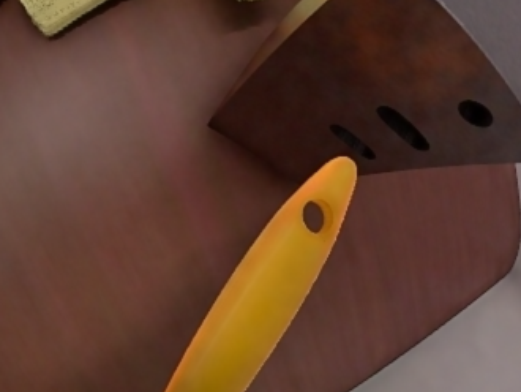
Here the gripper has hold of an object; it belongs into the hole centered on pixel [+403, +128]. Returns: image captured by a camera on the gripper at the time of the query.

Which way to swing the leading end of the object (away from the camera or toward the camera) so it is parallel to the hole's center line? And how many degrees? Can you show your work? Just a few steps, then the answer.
Leading end at (349, 160)
50 mm back along its center line: (233, 344)
If it were straight, that would be at (245, 349)
The difference has a component of 4.0 px toward the camera
At about 0.72 px/mm, that's 4.0 / 0.72 = 5.6 mm
Its tail end leans asin(5.6 / 50) = 6° that way, so its leading end points away from the camera
Answer: 6 degrees toward
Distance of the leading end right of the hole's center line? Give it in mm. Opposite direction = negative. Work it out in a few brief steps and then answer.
Leading end at (349, 160), hole at (403, 128)
Gap along the axis ≈ 16.2 mm
Pushed straight in, it lands at (375, 111)
Its miss has a component of 33.1 px left
Scale that way ≈ 4.14 px/mm
Offset = 33.1 / 4.14 = 8.0 mm
Answer: -8.0
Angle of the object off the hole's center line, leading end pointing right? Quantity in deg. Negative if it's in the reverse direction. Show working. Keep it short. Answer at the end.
Leading end at (349, 160)
50 mm back along its center line: (233, 344)
If it were straight, that would be at (245, 349)
The difference has a component of 10.8 px left
At about 4.64 px/mm, that's 10.8 / 4.64 = 2.3 mm
Its tail end leans asin(2.3 / 50) = 3° that way, so its leading end points right
Answer: 3
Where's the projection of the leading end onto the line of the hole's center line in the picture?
(379, 178)
